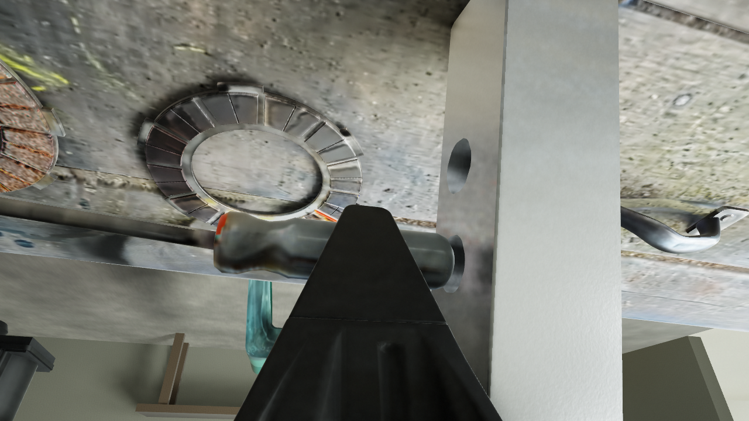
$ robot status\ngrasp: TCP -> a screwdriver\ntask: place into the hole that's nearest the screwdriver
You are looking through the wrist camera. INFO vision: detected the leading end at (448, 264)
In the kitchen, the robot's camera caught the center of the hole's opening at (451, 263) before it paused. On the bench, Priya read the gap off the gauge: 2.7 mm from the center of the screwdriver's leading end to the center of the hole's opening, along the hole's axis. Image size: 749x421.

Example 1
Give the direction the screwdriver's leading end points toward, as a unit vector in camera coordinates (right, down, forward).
[0.97, 0.14, 0.20]

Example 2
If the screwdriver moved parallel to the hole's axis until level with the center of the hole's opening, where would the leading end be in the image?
(457, 265)

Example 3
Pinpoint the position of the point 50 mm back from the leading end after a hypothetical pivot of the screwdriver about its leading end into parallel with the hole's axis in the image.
(249, 239)

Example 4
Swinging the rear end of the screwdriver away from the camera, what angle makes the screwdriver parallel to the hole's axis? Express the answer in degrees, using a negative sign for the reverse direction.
-2

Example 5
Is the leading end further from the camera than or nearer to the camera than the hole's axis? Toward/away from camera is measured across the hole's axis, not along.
Nearer

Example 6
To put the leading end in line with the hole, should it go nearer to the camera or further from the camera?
Further
